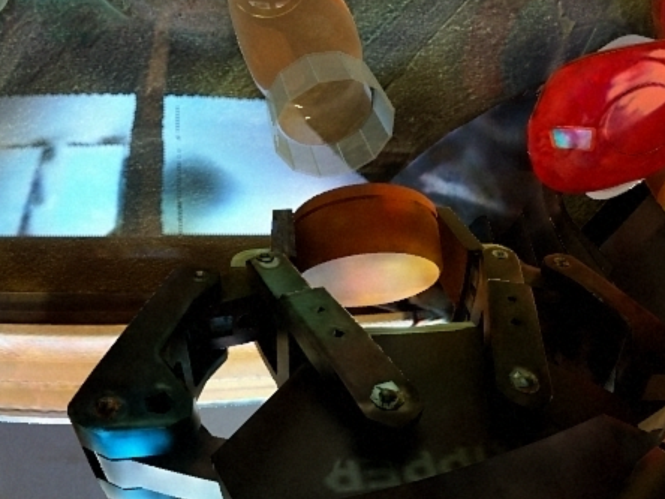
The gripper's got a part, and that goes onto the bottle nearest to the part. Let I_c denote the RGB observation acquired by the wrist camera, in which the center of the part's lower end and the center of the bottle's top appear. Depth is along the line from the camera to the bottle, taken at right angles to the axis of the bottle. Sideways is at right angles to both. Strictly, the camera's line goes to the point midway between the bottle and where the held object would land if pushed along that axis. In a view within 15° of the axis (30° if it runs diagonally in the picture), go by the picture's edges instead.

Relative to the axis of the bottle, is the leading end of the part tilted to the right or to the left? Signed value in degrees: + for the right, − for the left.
13
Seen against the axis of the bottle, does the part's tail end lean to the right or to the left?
Left
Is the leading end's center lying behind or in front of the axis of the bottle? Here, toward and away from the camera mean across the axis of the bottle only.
Behind
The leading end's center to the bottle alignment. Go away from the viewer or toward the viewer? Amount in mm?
20 mm toward
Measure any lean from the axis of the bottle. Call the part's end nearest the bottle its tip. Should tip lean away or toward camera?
away
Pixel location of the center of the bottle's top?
(335, 130)
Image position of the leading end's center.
(362, 222)
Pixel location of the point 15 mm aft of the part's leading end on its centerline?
(366, 260)
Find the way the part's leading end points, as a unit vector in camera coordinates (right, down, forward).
[-0.01, -0.88, 0.47]
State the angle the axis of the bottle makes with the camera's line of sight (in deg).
39
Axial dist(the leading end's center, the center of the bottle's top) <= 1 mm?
No
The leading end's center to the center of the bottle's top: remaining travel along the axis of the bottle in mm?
30 mm
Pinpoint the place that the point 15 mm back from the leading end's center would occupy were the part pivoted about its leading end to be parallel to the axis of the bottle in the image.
(374, 254)
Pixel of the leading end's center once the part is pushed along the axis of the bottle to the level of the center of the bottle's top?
(341, 169)
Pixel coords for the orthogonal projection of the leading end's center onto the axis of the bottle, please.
(358, 183)
